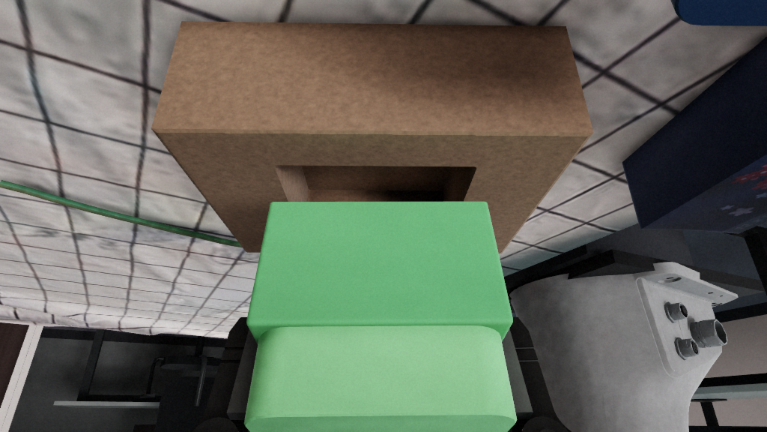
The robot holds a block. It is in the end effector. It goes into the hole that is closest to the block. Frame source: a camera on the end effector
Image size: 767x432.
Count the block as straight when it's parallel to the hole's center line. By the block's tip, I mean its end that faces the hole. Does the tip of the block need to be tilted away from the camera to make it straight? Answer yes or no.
no
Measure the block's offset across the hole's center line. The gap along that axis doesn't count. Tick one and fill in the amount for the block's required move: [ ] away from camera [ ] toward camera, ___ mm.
Away from camera, 14.8 mm
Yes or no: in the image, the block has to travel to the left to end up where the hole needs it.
Yes
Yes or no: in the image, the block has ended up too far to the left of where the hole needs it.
No
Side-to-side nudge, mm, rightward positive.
-1.2 mm
